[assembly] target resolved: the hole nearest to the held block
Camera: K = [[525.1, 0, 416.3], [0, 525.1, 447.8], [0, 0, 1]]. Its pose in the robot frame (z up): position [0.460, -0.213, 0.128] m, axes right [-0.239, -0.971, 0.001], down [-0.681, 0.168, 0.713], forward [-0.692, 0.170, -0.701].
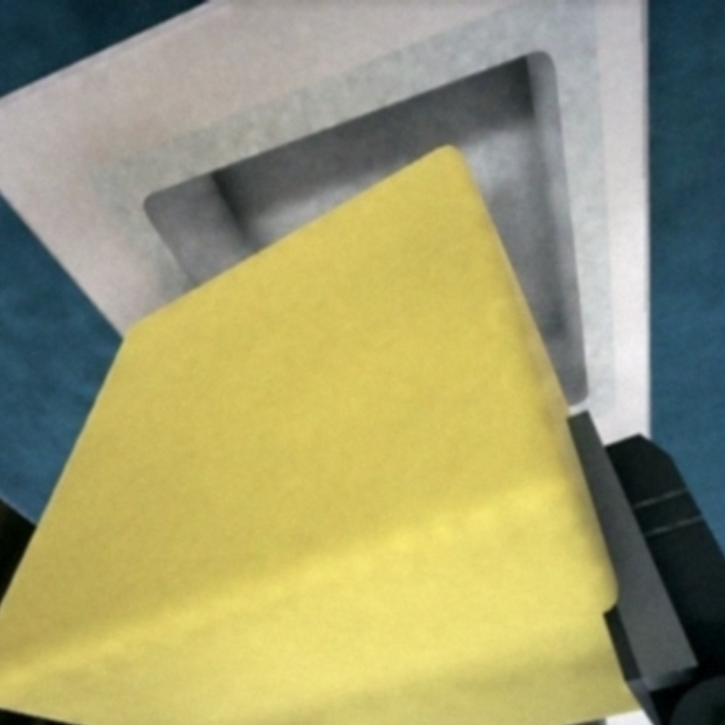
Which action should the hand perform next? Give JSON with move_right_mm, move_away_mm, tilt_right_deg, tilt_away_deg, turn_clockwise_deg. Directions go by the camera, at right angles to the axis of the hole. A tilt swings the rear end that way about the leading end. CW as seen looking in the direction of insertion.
{"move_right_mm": 4.4, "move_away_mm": -10.7, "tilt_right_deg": -5, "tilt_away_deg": -3, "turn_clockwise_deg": 10}
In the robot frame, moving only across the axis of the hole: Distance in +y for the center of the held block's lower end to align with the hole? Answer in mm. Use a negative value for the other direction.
-7.7
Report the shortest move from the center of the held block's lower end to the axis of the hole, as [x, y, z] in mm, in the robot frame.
[8.6, -7.7, 0.0]
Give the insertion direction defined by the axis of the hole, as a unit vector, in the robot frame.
[0.00, 0.00, -1.00]
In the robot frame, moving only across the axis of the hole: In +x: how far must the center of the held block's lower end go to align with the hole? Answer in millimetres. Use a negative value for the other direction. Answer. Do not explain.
8.6
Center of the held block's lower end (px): (374, 369)
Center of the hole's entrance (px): (398, 317)
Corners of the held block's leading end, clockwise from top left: (129, 324), (451, 131), (568, 405), (332, 498)
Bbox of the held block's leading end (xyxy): [129, 131, 568, 498]
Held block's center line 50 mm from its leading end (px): (384, 572)
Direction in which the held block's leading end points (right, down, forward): [-0.08, -0.75, 0.66]
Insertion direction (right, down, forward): [0.00, -0.71, 0.70]
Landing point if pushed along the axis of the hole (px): (375, 356)
